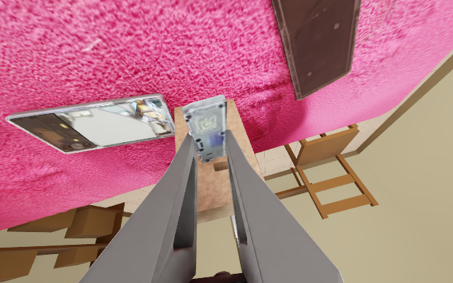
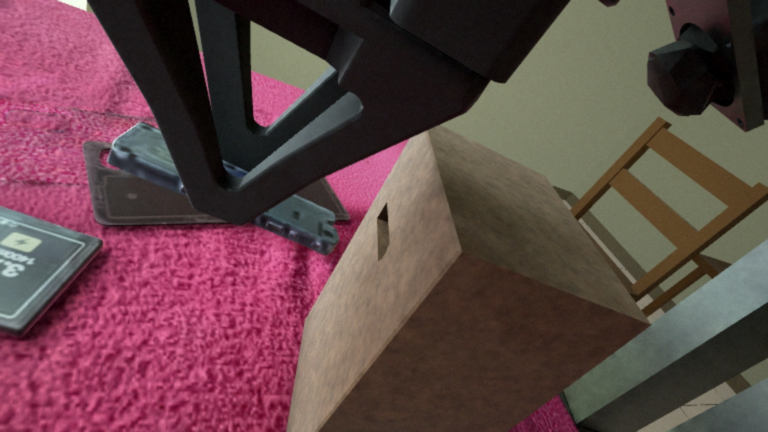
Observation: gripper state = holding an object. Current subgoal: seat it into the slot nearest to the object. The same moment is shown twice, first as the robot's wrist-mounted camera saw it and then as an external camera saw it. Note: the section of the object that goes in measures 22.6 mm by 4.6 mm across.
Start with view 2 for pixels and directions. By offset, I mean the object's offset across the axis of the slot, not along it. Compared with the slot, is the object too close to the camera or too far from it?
Too close
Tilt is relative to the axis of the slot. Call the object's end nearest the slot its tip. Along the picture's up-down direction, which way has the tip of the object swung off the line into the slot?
Downward
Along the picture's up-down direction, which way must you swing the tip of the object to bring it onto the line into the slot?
Upward
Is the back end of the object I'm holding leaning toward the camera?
Yes.
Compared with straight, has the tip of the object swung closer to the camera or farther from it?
farther
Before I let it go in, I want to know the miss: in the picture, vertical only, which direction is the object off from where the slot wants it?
Down
